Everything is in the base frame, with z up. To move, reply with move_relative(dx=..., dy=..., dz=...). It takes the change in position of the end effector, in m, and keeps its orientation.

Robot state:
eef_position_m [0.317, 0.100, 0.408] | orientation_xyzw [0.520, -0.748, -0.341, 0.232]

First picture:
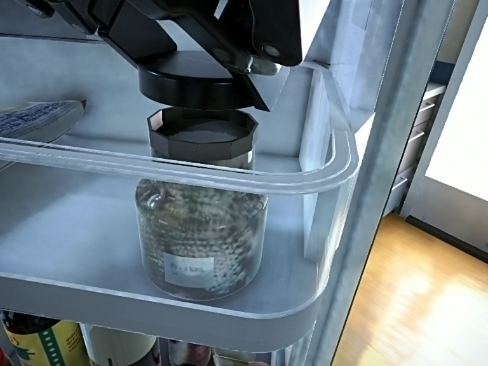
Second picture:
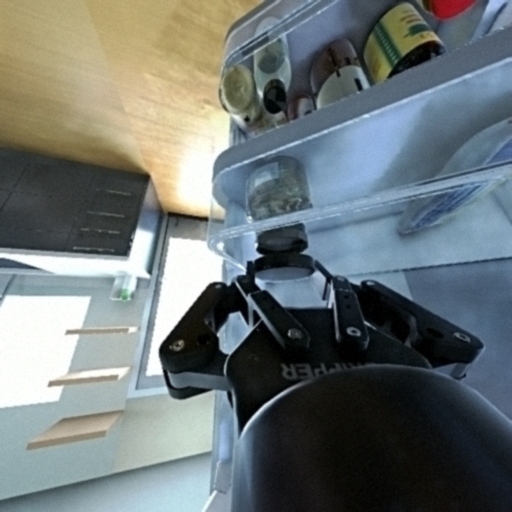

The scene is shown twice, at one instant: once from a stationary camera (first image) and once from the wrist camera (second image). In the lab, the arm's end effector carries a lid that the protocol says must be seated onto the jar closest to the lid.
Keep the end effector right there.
move_relative(dx=0.000, dy=0.000, dz=0.000)
